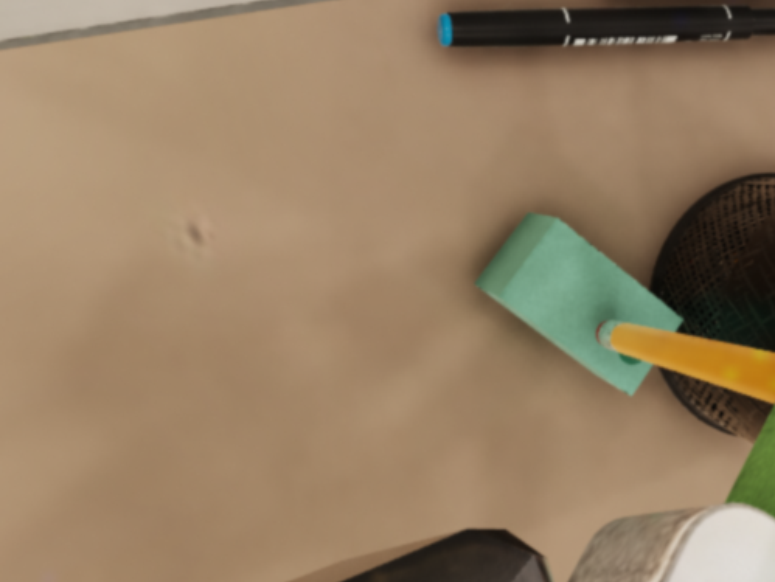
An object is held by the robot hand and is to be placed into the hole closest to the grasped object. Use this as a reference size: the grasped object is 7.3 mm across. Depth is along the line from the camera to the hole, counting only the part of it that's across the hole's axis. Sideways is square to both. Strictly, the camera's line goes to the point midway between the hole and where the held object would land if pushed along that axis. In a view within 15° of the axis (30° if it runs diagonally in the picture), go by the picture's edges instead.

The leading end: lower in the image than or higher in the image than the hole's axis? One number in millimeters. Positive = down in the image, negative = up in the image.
-0.7

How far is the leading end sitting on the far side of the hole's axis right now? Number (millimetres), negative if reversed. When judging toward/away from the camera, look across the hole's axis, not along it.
-9.4

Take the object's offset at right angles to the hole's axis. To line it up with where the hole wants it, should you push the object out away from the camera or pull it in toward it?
Push out

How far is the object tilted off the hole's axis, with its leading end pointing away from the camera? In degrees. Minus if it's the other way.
9.0

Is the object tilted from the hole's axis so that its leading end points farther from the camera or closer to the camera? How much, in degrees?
Farther, 9.0 deg

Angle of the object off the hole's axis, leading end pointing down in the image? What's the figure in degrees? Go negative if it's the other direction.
2.5

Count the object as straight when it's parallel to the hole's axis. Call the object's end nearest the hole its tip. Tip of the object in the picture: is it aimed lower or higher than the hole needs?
lower
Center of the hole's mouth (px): (633, 348)
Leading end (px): (607, 333)
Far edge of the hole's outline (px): (646, 355)
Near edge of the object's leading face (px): (596, 328)
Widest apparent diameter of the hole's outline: 32 px
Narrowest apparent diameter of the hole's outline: 29 px
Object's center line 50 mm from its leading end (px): (665, 348)
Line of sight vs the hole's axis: 25.0 deg
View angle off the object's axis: 14.5 deg
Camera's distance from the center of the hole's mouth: 25.2 cm
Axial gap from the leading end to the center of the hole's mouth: 2.1 mm
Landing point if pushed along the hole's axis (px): (604, 332)
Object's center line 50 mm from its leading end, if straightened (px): (692, 373)
